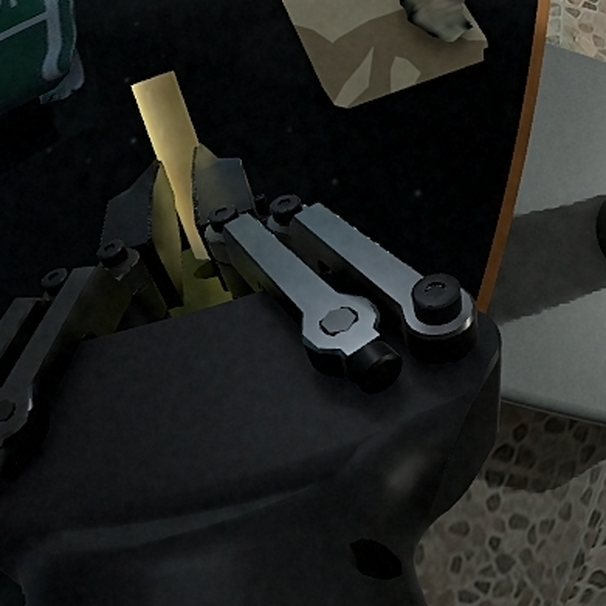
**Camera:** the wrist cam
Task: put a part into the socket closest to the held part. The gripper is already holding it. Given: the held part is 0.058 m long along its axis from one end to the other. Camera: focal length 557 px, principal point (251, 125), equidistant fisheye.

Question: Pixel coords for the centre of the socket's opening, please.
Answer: (220, 265)

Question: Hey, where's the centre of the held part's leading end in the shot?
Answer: (215, 249)

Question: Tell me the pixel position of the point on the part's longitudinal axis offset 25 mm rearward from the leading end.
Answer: (188, 178)

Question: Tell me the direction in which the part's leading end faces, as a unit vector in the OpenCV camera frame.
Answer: [0.32, 0.94, 0.12]

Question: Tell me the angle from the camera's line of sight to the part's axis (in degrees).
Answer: 72

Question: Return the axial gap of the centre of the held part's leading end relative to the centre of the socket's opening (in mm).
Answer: 6.8

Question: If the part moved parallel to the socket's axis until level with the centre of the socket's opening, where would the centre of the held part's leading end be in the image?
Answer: (222, 268)

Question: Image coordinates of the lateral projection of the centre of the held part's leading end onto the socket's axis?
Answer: (213, 247)

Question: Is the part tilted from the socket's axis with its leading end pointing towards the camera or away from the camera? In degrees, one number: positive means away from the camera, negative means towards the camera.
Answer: 1

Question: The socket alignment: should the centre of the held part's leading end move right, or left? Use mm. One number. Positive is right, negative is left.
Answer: 0.0

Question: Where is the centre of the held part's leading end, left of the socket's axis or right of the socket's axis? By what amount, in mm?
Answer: 0.0 mm

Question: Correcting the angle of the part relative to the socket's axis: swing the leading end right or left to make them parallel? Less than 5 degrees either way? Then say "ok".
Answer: ok

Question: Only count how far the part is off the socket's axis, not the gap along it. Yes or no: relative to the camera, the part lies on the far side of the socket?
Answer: No

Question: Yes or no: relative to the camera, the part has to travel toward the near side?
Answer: No
